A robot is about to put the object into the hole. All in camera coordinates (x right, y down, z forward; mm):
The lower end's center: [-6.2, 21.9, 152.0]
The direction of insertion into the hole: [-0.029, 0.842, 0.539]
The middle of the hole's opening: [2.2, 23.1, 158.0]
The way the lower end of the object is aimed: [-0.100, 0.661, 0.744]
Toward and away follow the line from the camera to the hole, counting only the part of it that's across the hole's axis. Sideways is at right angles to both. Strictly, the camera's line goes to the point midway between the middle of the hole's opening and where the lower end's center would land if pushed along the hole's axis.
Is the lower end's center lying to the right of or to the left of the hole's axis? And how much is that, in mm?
Left, 8.5 mm

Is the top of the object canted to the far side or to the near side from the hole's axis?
Near side

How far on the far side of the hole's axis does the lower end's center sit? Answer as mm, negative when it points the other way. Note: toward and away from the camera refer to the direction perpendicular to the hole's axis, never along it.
-4.5

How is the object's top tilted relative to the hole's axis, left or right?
Right
